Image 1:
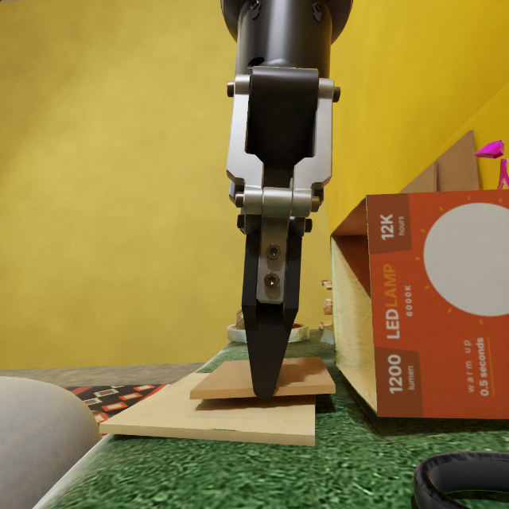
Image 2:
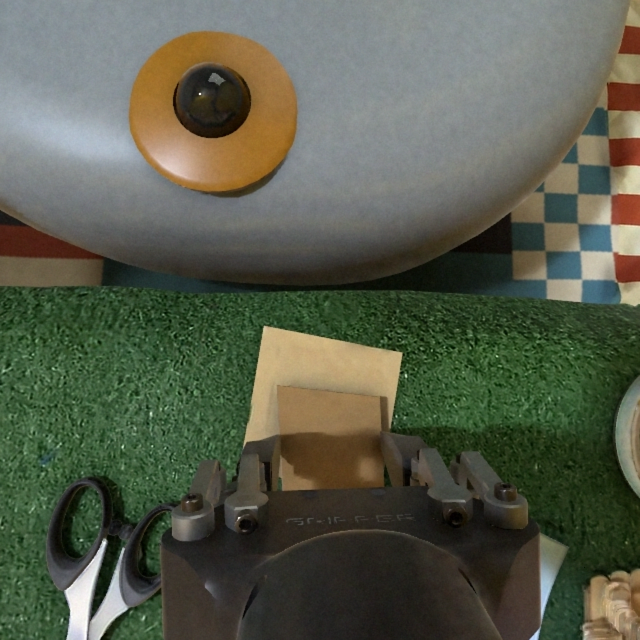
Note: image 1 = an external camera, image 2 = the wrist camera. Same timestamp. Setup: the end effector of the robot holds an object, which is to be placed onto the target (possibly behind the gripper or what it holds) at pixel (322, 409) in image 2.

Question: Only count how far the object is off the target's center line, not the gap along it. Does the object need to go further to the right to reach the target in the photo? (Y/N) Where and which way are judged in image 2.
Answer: N

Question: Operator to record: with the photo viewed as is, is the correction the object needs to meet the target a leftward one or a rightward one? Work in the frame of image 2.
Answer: Leftward

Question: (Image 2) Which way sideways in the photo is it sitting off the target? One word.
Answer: right

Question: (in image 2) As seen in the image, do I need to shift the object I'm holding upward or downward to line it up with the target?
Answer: upward

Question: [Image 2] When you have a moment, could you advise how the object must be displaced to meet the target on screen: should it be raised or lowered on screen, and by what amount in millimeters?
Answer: Raised, 16.1 mm

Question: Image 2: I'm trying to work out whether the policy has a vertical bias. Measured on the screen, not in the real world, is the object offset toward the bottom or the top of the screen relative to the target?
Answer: Bottom
